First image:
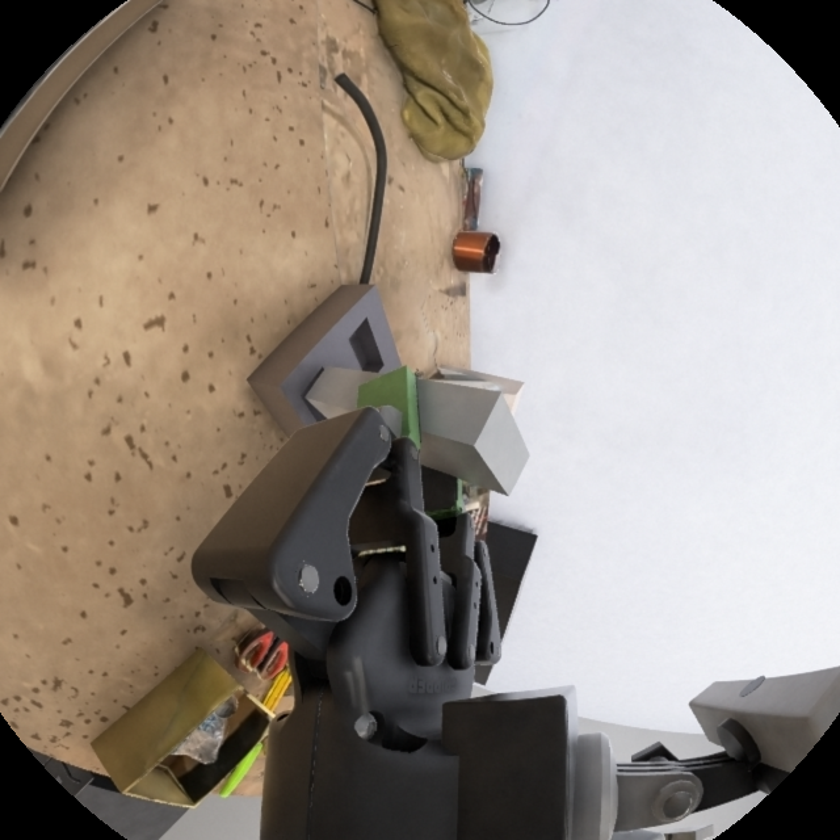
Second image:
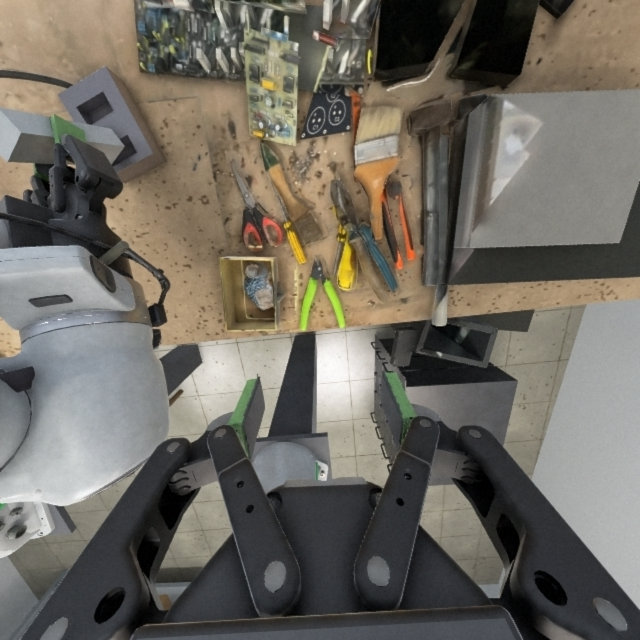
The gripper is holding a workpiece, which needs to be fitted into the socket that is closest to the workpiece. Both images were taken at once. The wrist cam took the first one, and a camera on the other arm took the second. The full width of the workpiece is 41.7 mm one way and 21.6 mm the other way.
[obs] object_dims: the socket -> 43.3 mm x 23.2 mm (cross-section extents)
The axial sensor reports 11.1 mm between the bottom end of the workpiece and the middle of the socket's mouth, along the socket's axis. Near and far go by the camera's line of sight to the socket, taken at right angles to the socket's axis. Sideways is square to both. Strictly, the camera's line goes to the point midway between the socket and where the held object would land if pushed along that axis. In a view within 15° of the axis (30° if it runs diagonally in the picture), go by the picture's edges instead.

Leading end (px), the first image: [337, 404]
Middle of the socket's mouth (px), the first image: [325, 405]
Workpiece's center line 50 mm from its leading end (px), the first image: [395, 420]
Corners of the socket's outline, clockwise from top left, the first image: [322, 366], [347, 415], [329, 441], [299, 394]
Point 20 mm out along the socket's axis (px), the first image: [351, 411]
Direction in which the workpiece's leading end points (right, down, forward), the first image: [-0.72, -0.19, 0.67]
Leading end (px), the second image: [110, 148]
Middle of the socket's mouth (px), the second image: [119, 151]
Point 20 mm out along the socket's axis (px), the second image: [106, 144]
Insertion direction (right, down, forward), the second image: [-0.01, -0.30, 0.95]
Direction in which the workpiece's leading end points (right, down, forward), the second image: [0.13, -0.53, 0.84]
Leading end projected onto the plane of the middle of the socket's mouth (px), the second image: [117, 152]
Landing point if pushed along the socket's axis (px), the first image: [323, 400]
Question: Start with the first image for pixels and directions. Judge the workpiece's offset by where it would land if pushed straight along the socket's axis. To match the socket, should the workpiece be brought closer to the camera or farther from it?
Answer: Farther
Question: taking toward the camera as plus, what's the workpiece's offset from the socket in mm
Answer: +2.8 mm
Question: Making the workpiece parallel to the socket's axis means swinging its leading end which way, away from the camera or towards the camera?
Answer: Towards
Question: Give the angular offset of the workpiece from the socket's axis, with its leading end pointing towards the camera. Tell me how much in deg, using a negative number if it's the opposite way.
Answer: -16.6
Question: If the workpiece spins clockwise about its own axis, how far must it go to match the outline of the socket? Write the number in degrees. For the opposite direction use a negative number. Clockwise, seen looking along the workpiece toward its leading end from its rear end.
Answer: 7.6
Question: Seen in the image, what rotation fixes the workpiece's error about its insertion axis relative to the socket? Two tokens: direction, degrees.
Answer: clockwise 7.6
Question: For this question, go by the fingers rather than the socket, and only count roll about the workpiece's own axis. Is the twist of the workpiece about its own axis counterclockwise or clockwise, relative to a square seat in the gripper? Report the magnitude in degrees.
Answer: Counterclockwise, 2.9 deg
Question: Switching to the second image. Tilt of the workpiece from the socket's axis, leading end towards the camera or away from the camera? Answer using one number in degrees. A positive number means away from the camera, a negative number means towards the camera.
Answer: -1.0
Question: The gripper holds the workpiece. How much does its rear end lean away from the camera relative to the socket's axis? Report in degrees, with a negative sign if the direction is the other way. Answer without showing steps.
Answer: 1.0
